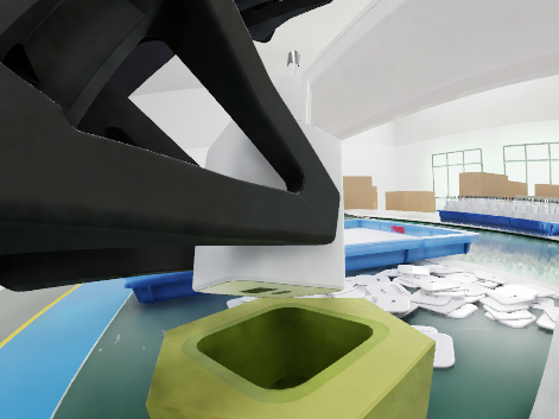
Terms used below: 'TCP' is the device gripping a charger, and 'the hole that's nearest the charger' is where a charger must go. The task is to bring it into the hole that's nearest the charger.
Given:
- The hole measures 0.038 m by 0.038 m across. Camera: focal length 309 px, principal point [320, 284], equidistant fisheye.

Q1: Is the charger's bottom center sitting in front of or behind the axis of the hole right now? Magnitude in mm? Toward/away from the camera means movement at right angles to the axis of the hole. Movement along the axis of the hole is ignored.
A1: 3.9 mm behind
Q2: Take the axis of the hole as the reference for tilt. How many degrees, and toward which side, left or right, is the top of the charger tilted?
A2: 7 degrees, right
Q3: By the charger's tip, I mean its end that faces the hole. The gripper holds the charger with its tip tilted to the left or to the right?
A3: The tip is tilted to the left.
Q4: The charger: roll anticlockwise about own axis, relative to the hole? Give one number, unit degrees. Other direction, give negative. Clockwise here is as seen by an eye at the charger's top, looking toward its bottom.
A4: -9
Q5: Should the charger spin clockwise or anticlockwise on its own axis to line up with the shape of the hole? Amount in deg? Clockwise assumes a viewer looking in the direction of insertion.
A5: 9° anticlockwise
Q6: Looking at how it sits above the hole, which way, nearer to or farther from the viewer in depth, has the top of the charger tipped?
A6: Away from the viewer
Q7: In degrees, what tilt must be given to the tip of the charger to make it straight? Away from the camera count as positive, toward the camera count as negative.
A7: +23°
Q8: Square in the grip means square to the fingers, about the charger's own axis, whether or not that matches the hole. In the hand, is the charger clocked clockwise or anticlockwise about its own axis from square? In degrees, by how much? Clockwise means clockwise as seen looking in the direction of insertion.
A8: 6° clockwise
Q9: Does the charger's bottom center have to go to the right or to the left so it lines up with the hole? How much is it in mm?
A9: 3.4 mm right
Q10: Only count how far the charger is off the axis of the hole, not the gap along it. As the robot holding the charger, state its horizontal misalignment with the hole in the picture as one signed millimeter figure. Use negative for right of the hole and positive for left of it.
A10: +3.4 mm
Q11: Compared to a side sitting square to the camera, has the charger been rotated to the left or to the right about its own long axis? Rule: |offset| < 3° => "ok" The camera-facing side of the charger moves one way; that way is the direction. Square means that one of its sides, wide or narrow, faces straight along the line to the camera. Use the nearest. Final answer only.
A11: right
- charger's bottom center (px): [265, 291]
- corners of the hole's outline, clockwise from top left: [187, 343], [285, 304], [383, 328], [280, 398]
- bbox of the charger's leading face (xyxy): [187, 278, 354, 299]
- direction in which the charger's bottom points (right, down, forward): [0.00, 0.99, -0.13]
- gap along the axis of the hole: 11.9 mm
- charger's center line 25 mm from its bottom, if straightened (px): [255, 195]
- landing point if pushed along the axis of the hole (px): [270, 333]
